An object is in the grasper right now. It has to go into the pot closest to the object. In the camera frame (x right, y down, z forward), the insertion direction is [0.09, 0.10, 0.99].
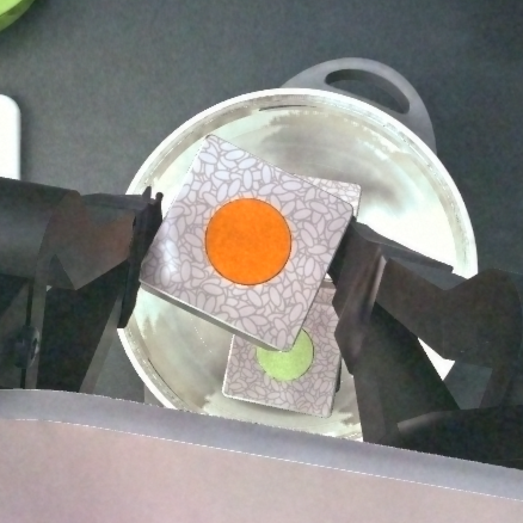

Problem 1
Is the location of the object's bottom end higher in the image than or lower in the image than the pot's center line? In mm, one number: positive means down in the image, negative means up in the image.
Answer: -0.5

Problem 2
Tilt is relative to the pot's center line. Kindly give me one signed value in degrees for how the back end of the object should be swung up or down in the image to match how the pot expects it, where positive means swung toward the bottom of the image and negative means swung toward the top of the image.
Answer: +2°

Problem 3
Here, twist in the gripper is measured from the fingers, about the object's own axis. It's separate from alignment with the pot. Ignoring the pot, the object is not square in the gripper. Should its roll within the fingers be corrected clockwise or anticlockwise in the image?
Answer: Anticlockwise

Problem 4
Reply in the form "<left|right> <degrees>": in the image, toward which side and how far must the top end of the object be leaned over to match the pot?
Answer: left 13

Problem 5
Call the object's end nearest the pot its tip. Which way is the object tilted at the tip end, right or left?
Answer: Left

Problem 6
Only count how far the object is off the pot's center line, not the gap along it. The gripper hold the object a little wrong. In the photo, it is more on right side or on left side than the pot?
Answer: Left side

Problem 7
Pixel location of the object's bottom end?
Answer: [236, 254]

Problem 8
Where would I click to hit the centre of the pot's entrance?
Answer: [288, 267]

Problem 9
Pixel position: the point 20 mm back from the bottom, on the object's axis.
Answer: [246, 244]

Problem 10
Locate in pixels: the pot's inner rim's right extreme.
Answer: [471, 266]

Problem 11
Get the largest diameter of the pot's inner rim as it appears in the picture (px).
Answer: 357 px

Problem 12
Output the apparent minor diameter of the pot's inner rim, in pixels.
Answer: 354 px

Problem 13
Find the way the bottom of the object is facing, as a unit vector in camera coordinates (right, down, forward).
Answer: [-0.14, 0.13, 0.98]

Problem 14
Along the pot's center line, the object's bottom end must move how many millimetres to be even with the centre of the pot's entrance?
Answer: Unclear when looking along the axis: probably 28 to 50 mm. A side view would help.

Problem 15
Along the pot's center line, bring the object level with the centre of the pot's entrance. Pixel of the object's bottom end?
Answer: [253, 266]
